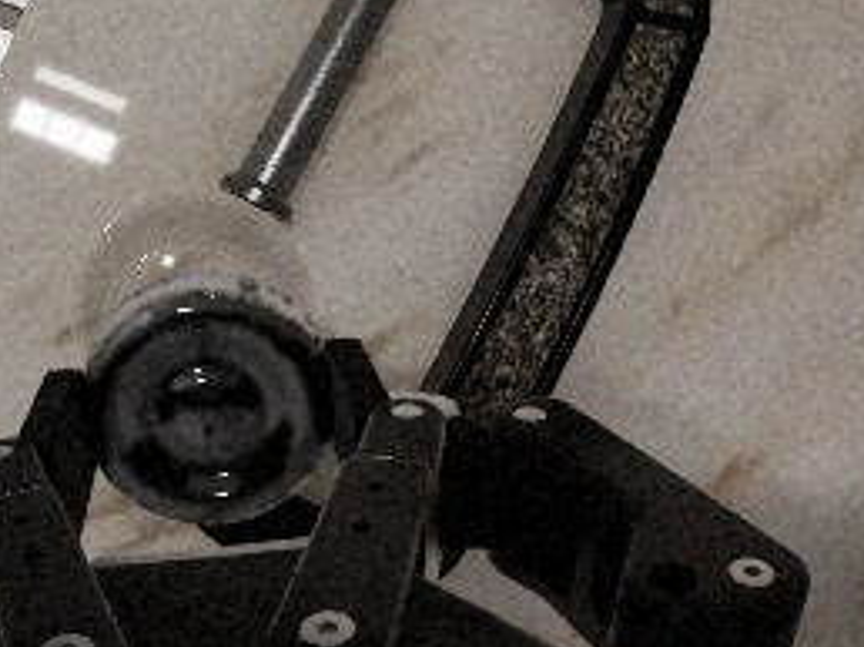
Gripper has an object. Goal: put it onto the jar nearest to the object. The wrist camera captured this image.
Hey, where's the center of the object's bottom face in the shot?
(208, 389)
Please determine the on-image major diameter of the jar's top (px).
185 px
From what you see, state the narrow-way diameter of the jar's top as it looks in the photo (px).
179 px
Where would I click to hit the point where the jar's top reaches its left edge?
(100, 331)
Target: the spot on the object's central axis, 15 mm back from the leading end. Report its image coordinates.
(207, 419)
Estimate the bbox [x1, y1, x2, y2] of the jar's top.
[100, 238, 284, 422]
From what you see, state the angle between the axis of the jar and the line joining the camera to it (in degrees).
7 degrees
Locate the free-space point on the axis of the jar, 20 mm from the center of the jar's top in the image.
(192, 342)
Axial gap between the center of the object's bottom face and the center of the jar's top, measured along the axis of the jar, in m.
Hard to tell when looking along the axis: probably 0.032 to 0.055 m. A look from the side would help.
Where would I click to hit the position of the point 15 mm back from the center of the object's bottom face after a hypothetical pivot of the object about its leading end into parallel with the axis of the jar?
(209, 404)
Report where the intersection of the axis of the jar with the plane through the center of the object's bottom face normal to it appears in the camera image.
(192, 356)
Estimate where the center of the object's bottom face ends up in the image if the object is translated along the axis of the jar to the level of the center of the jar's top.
(206, 359)
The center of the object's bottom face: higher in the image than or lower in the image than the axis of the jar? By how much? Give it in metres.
Lower, 0.007 m
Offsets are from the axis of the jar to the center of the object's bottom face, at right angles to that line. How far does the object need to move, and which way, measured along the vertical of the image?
7 mm toward the top
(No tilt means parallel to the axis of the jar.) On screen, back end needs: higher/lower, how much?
Higher, 11°
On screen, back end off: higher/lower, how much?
Lower, 11°
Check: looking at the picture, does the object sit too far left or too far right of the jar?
Too far right
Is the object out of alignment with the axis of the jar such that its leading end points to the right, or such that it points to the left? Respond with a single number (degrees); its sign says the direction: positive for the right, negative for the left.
+1
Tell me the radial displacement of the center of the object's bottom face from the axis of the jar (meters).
0.008 m
